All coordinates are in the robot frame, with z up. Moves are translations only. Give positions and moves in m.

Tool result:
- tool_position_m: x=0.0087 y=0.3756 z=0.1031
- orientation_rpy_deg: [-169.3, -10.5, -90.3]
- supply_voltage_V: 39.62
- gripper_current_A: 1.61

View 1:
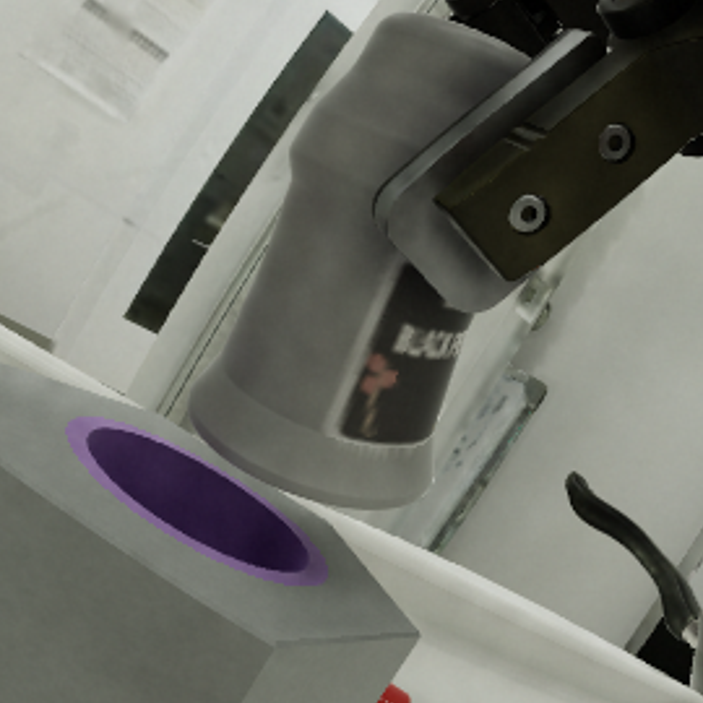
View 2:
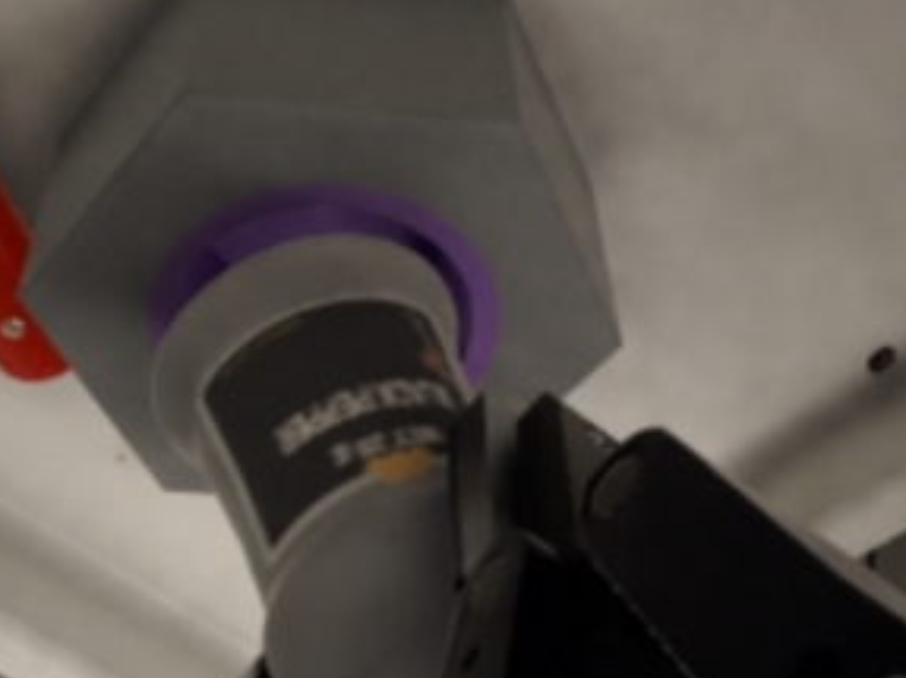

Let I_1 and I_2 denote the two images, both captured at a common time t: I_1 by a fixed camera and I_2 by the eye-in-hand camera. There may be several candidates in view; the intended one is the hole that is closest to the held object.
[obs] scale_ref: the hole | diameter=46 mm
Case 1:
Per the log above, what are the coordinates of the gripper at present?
x=0.0087 y=0.3756 z=0.1031
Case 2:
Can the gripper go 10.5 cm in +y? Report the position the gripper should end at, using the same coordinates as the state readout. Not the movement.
x=0.0087 y=0.4806 z=0.1031
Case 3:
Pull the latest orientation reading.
[-169.3, -10.5, -90.3]
